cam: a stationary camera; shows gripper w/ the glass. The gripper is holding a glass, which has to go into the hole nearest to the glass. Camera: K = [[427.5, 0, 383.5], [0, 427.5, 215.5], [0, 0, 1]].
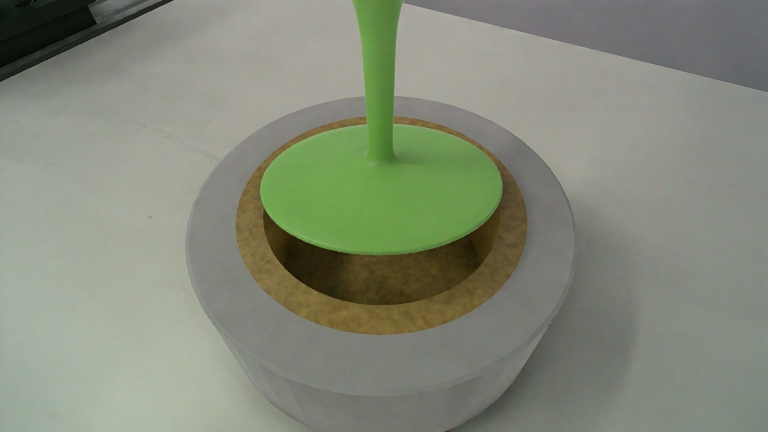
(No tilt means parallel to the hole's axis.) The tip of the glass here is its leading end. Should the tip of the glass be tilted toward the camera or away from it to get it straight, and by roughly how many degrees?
Away from the camera, 12°
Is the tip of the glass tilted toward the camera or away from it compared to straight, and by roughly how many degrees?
Toward the camera, 12°
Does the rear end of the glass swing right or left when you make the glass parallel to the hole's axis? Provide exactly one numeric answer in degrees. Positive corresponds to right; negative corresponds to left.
1
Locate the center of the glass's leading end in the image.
(381, 178)
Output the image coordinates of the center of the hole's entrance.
(381, 201)
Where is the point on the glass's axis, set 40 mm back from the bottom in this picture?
(378, 50)
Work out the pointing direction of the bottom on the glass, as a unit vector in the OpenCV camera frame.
[0.01, 0.80, 0.60]
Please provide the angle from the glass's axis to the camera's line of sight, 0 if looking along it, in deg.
58 deg
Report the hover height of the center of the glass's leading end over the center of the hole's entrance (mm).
11.6 mm
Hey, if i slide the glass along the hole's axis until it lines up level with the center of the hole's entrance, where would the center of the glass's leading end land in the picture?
(381, 202)
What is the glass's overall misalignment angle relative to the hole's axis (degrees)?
12 deg
